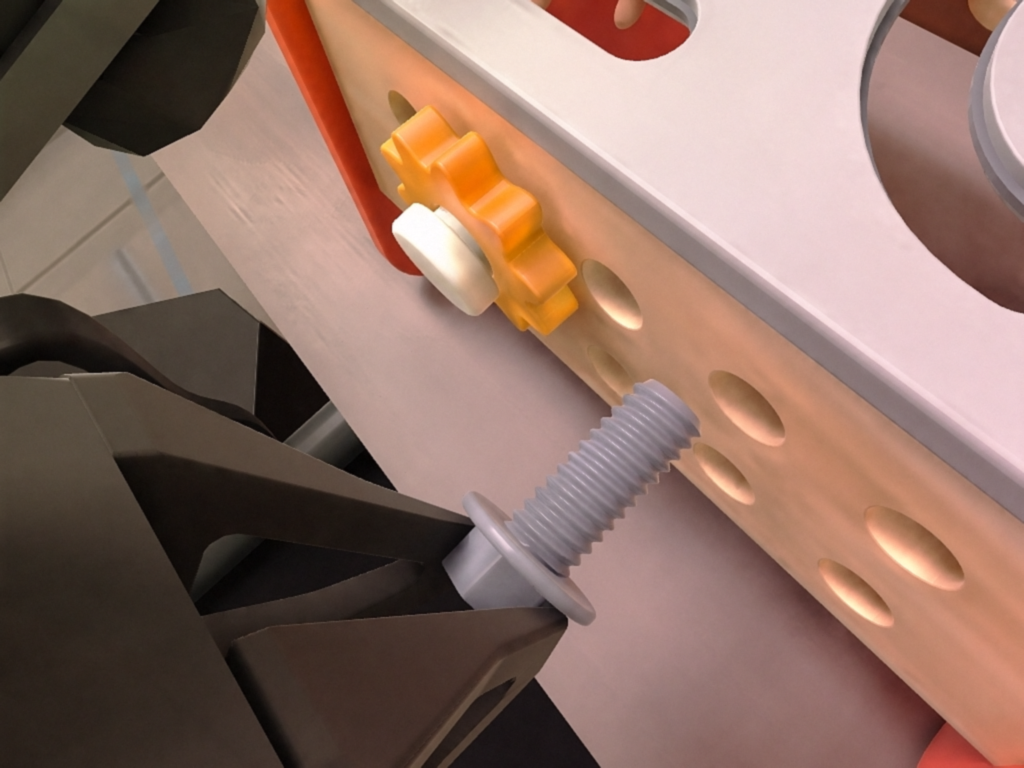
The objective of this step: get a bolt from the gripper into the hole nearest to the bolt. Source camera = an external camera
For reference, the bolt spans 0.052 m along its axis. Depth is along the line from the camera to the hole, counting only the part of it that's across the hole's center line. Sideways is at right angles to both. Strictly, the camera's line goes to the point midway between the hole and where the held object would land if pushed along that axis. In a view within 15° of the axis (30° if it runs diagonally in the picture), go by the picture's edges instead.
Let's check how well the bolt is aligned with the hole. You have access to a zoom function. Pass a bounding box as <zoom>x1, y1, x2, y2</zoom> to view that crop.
<zoom>370, 160, 860, 650</zoom>
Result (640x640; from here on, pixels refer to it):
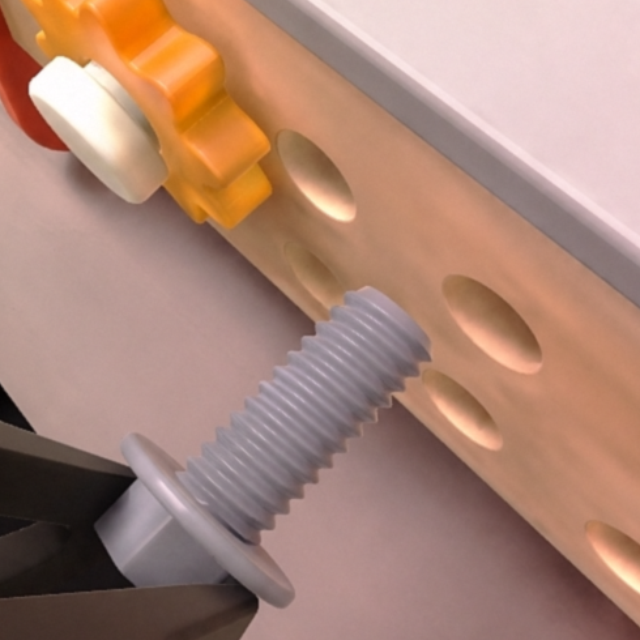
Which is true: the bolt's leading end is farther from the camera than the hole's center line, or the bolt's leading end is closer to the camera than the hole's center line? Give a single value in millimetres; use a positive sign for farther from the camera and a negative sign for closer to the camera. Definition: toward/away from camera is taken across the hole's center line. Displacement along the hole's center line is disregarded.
6
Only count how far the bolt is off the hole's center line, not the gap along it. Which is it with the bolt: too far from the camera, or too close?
Too far from the camera, 6 mm.
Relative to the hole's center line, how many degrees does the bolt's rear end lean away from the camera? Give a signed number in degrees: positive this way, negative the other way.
11
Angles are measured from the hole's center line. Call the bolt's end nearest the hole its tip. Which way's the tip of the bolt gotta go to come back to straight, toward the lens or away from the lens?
Away
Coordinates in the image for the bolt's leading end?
x=400, y=317
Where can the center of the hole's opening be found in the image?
x=490, y=323
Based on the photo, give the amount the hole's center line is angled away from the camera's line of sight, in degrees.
66
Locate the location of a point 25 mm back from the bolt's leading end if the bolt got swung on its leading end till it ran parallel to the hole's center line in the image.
x=273, y=430
